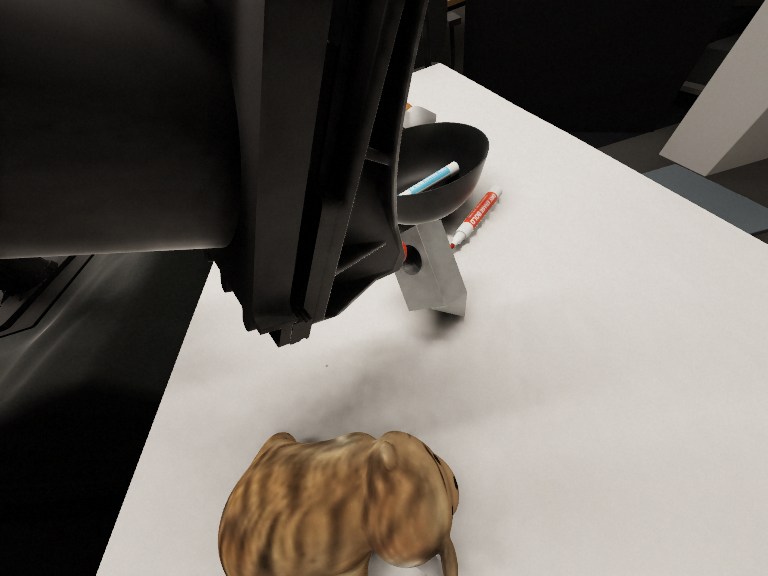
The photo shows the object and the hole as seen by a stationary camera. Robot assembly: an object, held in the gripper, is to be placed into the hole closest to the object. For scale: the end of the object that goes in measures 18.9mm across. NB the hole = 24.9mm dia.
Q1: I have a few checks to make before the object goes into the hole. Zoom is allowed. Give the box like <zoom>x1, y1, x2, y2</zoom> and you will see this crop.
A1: <zoom>370, 190, 470, 290</zoom>
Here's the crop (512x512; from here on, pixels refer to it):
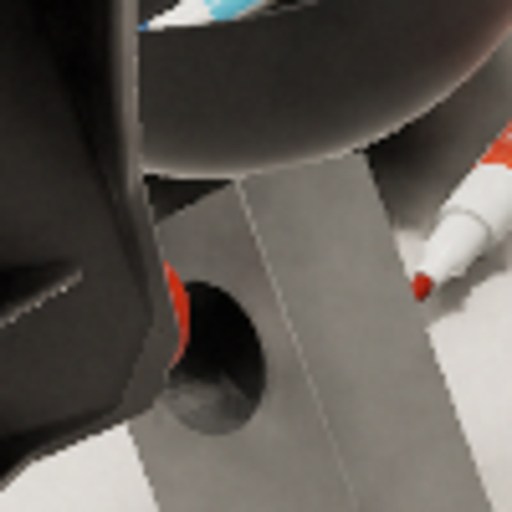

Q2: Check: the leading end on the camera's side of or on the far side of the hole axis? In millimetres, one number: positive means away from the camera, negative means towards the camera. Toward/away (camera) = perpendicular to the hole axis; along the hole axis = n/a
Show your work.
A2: Leading end at (144, 309), hole at (202, 359)
Gap along the axis ≈ 21.9 mm
Pushed straight in, it lands at (247, 279)
Its miss has a component of 66.6 px towards the camera
Scale that way ≈ 4.94 px/mm
Offset = 66.6 / 4.94 = 13.5 mm
Final answer: -13.5
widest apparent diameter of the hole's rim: 159 px
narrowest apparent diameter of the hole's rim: 116 px
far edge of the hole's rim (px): (149, 375)
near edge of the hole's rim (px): (260, 342)
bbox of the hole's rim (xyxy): [144, 281, 265, 436]
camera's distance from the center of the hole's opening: 18.9 cm
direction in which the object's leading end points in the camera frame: [0.73, -0.31, 0.61]
